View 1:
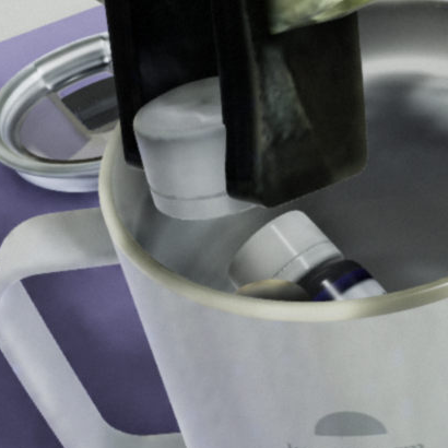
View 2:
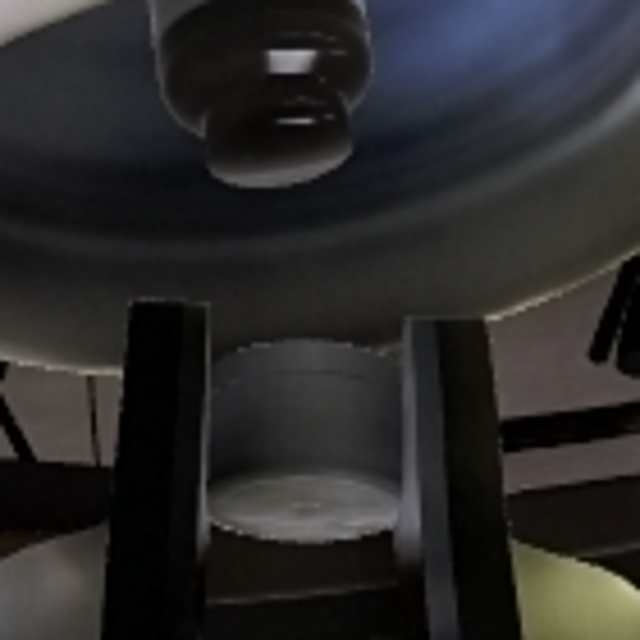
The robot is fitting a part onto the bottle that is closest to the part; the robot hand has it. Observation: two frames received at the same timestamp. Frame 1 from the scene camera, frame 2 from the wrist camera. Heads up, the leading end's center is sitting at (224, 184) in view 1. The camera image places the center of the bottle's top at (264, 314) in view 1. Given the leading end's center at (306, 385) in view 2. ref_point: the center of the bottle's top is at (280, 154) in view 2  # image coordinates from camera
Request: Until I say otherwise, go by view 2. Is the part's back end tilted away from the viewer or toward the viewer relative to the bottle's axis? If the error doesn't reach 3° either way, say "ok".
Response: Toward
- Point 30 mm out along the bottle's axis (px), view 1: (225, 169)
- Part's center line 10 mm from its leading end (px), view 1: (208, 123)
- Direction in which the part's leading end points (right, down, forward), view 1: [0.21, 0.90, 0.38]
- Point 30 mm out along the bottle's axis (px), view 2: (327, 417)
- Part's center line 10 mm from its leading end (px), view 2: (305, 477)
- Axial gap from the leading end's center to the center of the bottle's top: 26.4 mm
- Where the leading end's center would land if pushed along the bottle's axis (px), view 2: (266, 154)
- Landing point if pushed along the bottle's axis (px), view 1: (258, 309)
